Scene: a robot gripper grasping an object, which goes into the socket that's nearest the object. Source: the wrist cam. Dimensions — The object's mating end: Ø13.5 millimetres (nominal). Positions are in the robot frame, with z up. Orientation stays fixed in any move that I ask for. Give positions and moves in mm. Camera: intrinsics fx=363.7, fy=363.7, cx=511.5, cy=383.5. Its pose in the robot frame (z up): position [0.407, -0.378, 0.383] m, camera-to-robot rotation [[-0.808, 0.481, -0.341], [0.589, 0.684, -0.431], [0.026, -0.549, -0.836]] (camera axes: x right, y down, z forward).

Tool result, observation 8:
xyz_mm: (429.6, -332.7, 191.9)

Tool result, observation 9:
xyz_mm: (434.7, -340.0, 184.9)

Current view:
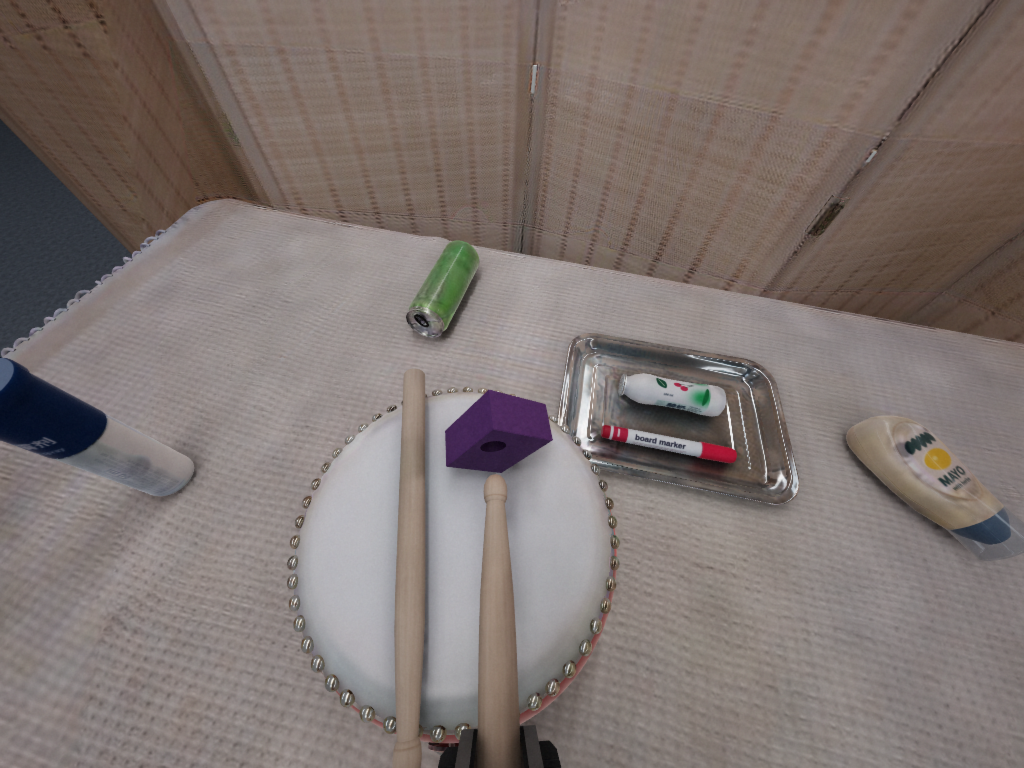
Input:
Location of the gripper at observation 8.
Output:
(429.6, -332.7, 191.9)
